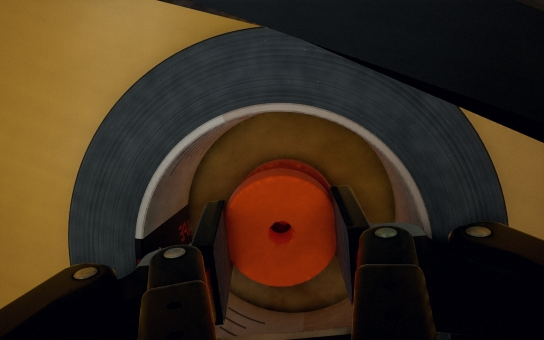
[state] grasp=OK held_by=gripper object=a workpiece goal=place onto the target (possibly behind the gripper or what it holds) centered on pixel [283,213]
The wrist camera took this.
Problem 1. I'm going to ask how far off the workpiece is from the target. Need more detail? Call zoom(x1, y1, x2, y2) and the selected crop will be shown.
zoom(150, 110, 360, 320)
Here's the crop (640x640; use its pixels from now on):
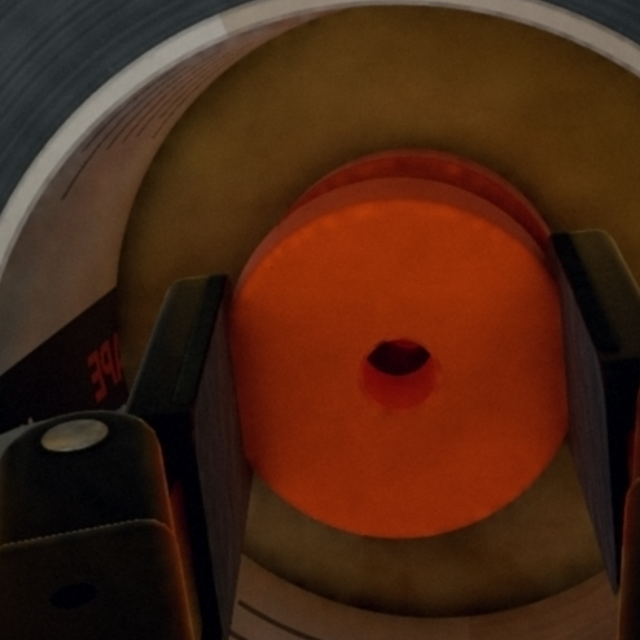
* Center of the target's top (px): (408, 316)
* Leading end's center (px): (397, 341)
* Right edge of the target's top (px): (571, 319)
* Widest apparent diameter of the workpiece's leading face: 342 px
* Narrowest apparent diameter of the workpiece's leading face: 320 px
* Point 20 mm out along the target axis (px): (394, 360)
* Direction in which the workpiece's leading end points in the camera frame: [-0.01, -0.25, 0.97]
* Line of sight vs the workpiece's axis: 20°
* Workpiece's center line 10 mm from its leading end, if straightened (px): (390, 364)
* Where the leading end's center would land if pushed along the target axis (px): (404, 319)
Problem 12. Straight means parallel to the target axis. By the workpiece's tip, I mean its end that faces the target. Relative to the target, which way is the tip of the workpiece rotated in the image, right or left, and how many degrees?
Left, 5 degrees
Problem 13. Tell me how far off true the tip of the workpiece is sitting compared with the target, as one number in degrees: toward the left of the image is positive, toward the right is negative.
5°
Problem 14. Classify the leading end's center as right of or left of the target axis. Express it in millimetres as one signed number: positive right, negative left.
-0.4
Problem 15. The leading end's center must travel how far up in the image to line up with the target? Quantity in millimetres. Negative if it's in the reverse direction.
+0.3
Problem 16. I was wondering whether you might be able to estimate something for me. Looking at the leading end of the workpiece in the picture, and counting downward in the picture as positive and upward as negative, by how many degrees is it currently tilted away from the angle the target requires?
-7°
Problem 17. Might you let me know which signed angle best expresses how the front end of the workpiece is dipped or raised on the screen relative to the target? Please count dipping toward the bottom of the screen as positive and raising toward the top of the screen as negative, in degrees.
-7°
